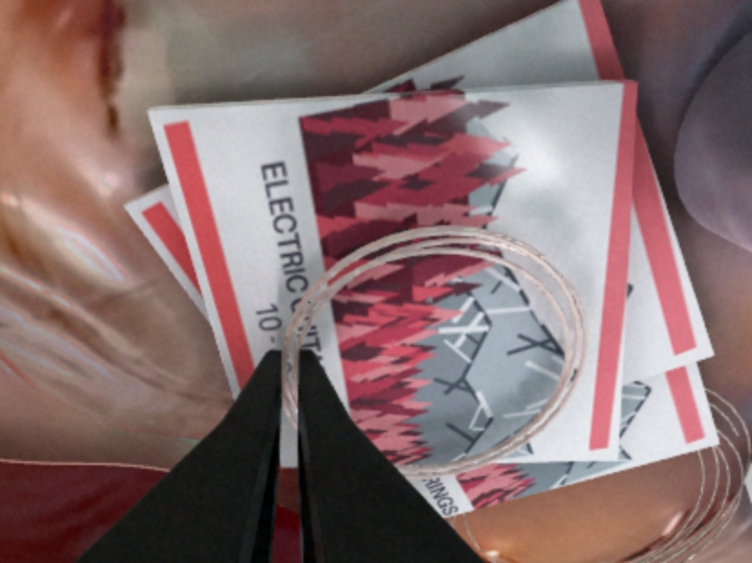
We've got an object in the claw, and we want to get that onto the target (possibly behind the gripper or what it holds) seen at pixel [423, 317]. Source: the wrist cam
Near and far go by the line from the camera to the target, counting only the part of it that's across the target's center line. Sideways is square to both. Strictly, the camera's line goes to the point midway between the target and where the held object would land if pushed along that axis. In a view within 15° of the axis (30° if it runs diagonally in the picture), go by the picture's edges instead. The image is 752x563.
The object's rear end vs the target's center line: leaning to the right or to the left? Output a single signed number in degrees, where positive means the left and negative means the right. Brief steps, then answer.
Leading end at (431, 362)
10 mm back along its center line: (442, 391)
If it were straight, that would be at (443, 391)
The difference has a component of 0.6 px to the left
At about 4.79 px/mm, that's 0.6 / 4.79 = 0.1 mm
Its rear end leans asin(0.1 / 10) = 1° that way, so its leading end points to the right
Answer: 1

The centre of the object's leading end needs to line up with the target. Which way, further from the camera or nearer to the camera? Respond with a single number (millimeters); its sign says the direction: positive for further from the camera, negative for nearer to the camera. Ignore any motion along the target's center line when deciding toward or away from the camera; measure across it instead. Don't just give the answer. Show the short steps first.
Leading end at (431, 362), target at (423, 317)
Gap along the axis ≈ 5.6 mm
Pushed straight on, it lands at (426, 348)
Its miss has a component of 30.7 px further from the camera
Scale that way ≈ 3.49 px/mm
Offset = 30.7 / 3.49 = 8.8 mm
Answer: -8.8

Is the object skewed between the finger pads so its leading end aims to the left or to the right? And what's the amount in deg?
Can't tell exactly from this view: probably between 17 degrees left and 15 degrees right. I'd look again from closer, or from another side.

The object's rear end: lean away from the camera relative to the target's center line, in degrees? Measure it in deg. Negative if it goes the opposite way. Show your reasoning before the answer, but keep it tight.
If it were straight, the object would be seen about 39° from end-on
It's seen about 39° from end-on
Its rear end leans 39 - 39 = 0°
Answer: 0
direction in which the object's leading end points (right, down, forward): [0.02, -0.44, 0.90]
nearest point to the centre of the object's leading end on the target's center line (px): (429, 330)
